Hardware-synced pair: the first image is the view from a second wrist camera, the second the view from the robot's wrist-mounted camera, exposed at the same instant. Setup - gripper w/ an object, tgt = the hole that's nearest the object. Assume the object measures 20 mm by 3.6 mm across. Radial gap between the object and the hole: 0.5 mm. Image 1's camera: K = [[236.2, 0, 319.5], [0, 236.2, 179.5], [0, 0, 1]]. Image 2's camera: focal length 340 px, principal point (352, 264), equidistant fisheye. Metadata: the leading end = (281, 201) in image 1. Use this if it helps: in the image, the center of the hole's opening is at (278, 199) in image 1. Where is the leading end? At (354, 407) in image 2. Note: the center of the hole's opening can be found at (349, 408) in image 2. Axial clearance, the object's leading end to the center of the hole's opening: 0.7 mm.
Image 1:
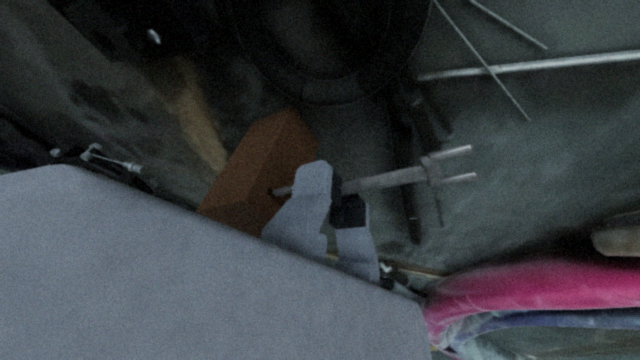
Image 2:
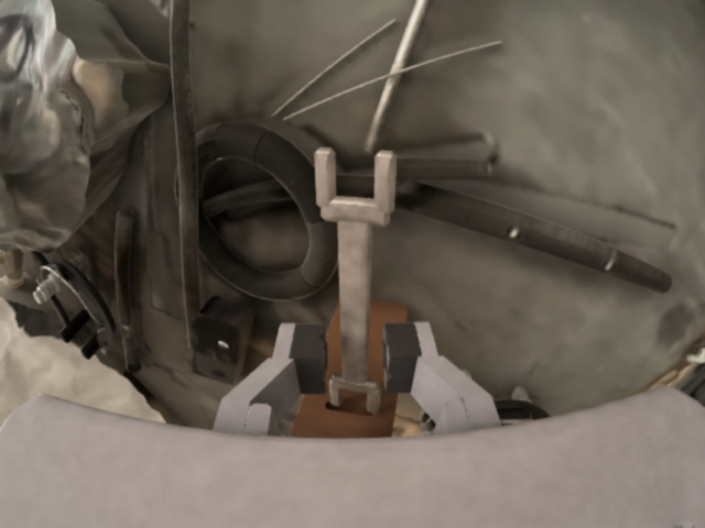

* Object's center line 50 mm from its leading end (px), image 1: (356, 185)
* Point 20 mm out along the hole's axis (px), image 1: (304, 194)
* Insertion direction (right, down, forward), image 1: [-0.84, 0.19, 0.51]
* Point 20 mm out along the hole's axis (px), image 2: (348, 379)
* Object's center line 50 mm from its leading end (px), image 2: (354, 316)
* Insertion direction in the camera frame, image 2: [0.01, 0.85, 0.53]
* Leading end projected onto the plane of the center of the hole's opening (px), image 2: (354, 408)
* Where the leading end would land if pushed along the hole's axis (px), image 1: (280, 201)

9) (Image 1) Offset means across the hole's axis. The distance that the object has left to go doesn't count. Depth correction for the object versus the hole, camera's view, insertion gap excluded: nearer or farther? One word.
nearer

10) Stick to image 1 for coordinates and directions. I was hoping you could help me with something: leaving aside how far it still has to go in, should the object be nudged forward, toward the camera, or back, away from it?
forward

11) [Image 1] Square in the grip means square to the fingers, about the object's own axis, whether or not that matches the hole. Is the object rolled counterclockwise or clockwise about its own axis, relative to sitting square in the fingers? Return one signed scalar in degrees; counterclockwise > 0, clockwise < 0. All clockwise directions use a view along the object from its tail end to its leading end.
-14.5

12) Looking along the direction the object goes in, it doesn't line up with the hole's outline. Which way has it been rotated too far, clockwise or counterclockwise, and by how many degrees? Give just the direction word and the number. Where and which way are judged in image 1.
clockwise 2.5

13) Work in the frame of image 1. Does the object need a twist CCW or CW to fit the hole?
It needs a 2.5° twist CCW.

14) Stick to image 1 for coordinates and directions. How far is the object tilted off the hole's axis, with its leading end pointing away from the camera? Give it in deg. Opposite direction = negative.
-0.8

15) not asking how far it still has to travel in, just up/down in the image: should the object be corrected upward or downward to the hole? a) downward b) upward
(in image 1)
b

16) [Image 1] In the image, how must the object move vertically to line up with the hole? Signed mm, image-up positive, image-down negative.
+1.0 mm
